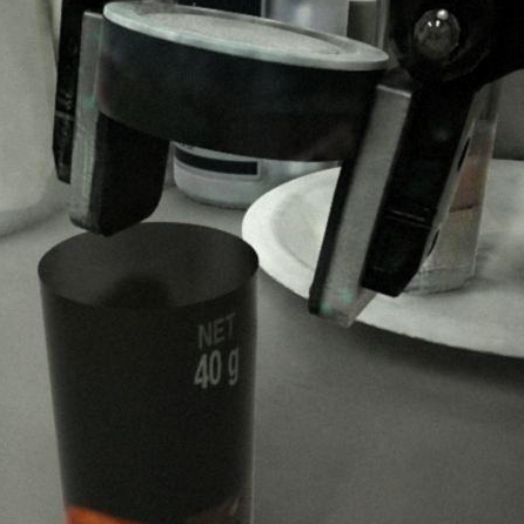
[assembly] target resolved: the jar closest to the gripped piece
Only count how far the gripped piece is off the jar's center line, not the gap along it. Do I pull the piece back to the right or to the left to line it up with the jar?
left
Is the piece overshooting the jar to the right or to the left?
right
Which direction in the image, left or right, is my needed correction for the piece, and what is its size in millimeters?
Left, 13.6 mm
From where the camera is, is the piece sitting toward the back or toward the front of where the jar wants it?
front
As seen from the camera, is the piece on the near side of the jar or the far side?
near
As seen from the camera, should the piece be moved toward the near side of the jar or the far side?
far
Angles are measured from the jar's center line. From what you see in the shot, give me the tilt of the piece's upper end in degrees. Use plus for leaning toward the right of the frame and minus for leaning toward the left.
10°
